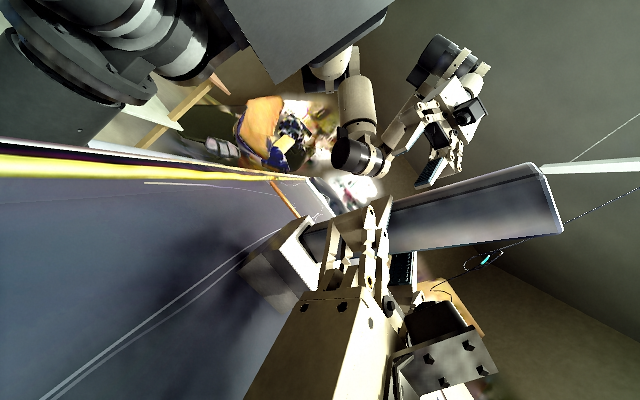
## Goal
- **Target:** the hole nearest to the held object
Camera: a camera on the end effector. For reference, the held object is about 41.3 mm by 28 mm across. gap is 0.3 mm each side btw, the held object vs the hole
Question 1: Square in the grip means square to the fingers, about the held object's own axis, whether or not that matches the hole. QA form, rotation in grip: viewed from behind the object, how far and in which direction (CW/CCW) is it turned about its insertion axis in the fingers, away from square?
7° CW

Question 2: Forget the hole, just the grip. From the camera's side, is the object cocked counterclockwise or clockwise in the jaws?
clockwise

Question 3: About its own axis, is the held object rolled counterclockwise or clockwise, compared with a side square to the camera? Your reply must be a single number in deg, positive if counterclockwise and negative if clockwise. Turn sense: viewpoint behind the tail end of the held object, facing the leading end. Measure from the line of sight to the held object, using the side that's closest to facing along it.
26

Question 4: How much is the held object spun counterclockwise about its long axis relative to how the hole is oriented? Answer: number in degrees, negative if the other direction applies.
-7

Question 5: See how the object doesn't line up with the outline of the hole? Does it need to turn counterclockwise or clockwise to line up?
counterclockwise

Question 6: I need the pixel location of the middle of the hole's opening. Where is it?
(312, 244)

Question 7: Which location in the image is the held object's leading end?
(315, 243)

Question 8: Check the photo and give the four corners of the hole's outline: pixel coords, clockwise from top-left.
(309, 223), (326, 248), (316, 265), (297, 238)

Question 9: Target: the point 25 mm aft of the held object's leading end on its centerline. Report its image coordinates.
(330, 240)

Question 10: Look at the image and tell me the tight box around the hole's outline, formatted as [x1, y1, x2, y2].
[297, 223, 326, 265]

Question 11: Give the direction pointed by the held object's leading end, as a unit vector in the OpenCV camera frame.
[-0.72, 0.28, 0.64]

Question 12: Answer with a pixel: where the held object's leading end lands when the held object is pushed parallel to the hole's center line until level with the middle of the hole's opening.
(314, 243)
